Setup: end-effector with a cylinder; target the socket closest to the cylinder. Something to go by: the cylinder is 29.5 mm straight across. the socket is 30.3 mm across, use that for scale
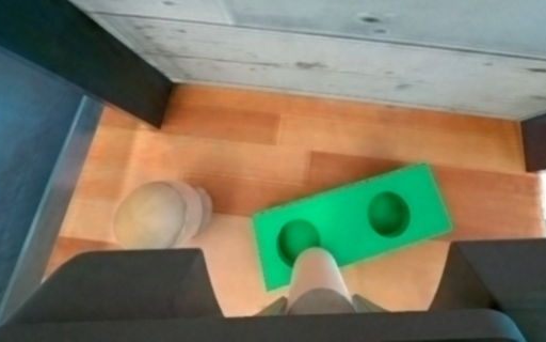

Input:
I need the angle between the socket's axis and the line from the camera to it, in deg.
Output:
9.3°
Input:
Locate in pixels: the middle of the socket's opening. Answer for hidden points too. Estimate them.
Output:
[298, 243]
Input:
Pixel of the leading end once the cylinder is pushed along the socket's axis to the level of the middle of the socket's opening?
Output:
[315, 271]
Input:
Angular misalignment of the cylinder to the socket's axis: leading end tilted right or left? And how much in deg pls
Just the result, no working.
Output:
Left, 0.6°
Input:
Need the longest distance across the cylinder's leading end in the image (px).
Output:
52 px
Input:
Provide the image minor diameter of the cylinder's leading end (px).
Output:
45 px
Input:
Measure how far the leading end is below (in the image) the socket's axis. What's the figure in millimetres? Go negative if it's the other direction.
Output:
17
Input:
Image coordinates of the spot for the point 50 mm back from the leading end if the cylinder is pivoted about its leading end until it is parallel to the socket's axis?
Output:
[316, 299]
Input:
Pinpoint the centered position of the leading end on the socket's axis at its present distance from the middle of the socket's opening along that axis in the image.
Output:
[298, 243]
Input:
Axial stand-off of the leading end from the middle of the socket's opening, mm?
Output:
Hard to tell when looking along the axis: probably 0 to 18 mm. A side view would help.
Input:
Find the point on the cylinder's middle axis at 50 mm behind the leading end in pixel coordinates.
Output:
[318, 298]
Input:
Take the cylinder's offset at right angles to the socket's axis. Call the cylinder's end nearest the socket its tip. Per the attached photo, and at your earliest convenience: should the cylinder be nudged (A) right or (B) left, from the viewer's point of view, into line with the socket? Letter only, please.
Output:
B
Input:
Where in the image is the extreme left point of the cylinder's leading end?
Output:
[292, 272]
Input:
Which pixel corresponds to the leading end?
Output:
[315, 272]
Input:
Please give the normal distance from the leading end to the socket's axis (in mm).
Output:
21 mm
